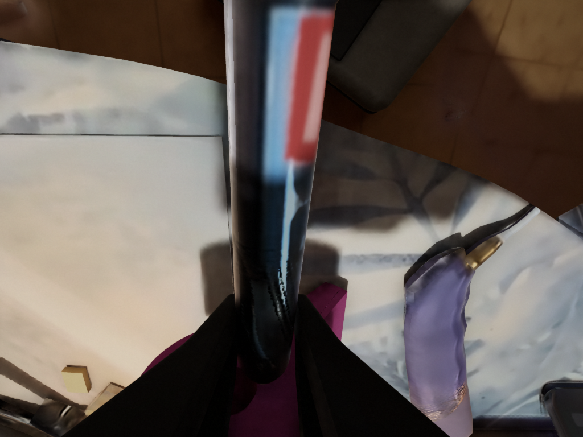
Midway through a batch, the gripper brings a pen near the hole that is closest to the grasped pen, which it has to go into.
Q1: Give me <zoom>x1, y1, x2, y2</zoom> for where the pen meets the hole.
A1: <zoom>30, 80, 380, 430</zoom>
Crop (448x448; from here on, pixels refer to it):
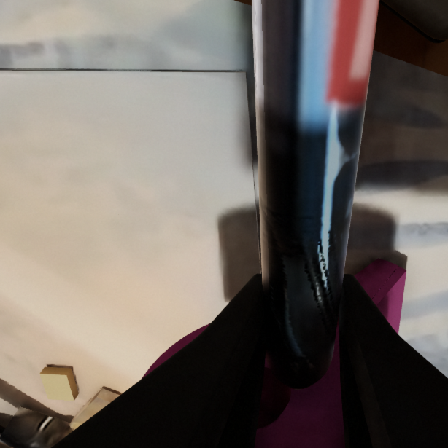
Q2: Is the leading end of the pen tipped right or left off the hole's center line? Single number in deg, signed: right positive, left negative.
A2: 0
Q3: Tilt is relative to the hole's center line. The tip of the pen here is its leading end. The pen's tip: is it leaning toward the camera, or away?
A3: away
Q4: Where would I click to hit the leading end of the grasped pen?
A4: [298, 364]
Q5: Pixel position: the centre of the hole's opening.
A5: [255, 395]
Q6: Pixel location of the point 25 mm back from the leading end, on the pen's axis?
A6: [299, 301]
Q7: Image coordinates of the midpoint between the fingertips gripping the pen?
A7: [304, 292]
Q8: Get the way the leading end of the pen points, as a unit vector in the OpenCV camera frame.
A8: [-0.06, 0.83, 0.55]
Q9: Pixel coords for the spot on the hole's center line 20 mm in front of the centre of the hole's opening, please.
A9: [252, 342]
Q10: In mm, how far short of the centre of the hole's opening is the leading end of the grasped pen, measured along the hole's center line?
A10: 12.0 mm
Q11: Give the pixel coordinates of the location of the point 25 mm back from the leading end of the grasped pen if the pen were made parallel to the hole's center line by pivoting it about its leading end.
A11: [298, 290]
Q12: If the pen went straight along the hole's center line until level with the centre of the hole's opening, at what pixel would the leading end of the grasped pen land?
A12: [298, 395]
